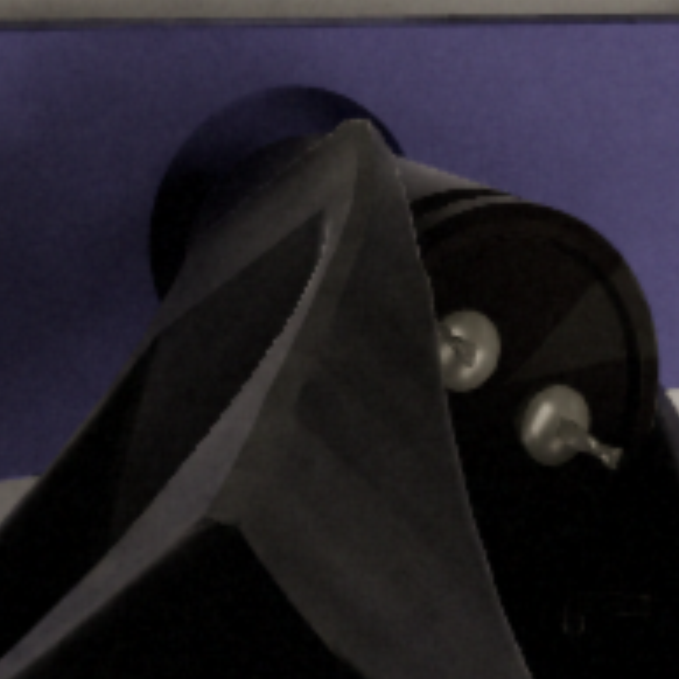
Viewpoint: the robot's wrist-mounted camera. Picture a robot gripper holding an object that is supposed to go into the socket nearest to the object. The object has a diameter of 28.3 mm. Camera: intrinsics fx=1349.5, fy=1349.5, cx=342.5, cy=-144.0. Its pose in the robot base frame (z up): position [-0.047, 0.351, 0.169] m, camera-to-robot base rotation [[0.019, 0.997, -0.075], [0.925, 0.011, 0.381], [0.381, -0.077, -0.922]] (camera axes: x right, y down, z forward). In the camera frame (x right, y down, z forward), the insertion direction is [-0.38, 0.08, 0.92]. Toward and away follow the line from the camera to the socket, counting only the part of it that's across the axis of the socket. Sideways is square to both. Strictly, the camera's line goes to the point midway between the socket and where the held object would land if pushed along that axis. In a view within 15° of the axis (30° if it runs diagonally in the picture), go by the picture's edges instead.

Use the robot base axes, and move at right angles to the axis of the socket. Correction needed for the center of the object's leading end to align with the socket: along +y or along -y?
-y

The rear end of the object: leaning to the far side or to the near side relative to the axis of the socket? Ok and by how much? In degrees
near side, 1°

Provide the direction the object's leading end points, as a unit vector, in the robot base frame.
[0.00, 0.03, -1.00]

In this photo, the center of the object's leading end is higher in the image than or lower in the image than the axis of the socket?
lower

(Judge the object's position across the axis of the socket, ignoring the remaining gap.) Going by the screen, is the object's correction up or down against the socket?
The correction is up on the screen.

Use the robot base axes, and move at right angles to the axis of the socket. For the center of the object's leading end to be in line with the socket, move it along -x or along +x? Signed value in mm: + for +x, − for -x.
-3

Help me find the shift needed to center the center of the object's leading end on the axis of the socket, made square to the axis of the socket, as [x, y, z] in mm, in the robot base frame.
[-3.3, -1.5, 0.0]

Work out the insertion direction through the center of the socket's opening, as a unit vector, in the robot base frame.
[0.00, 0.00, -1.00]

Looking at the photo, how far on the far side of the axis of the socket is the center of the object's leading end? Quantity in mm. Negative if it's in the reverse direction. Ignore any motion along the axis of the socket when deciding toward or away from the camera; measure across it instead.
3

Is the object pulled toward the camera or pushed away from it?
pushed
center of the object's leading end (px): (304,260)
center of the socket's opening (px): (290,231)
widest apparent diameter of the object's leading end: 262 px
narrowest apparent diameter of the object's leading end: 233 px
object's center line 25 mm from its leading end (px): (391,314)
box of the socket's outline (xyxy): [148, 85, 420, 380]
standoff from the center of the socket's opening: 0 mm
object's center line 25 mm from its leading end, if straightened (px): (397,313)
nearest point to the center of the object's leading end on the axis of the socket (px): (291,232)
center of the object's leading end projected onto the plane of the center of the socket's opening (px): (303,260)
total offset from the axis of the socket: 4 mm
